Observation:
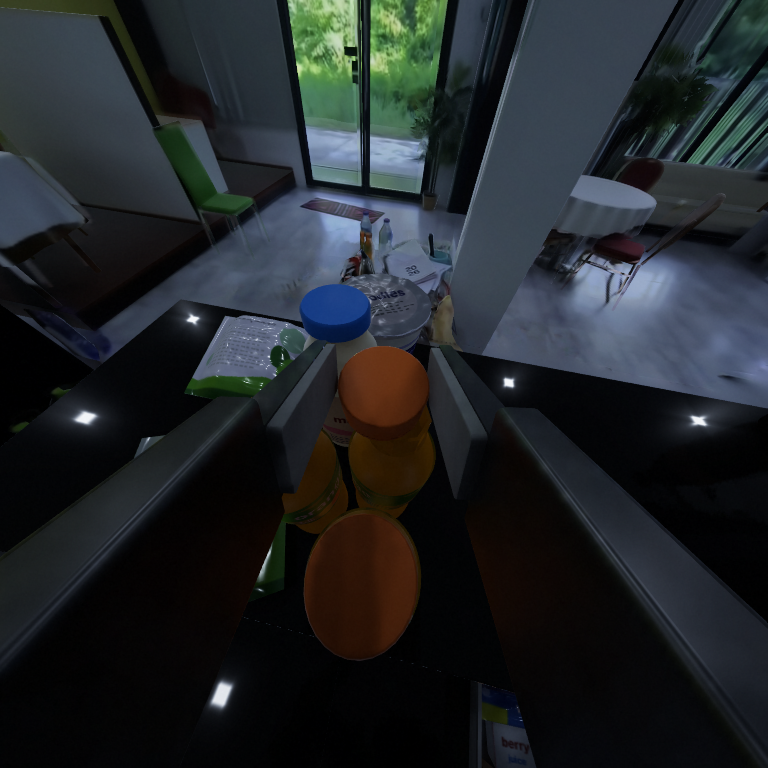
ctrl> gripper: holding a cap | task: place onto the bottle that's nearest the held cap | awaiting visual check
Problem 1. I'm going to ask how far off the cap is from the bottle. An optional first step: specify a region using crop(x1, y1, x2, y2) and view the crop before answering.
crop(320, 320, 480, 480)
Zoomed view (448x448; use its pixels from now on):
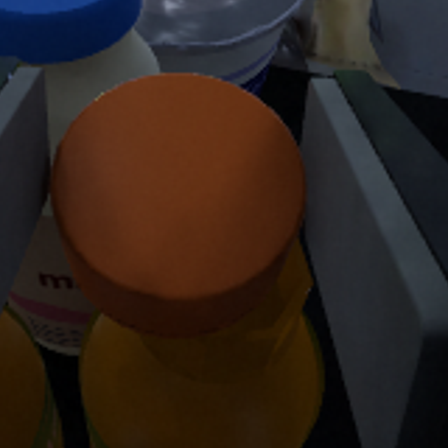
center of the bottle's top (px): (223, 263)
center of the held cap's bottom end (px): (175, 229)
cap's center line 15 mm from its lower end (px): (178, 184)
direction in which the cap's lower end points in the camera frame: [-0.03, 0.44, 0.90]
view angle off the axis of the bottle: 30 degrees
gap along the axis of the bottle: 5 mm
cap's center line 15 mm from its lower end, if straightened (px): (181, 167)
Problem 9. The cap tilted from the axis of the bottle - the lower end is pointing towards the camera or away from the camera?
away
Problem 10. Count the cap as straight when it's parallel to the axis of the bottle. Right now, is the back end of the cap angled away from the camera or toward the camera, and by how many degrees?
Toward the camera, 10 degrees
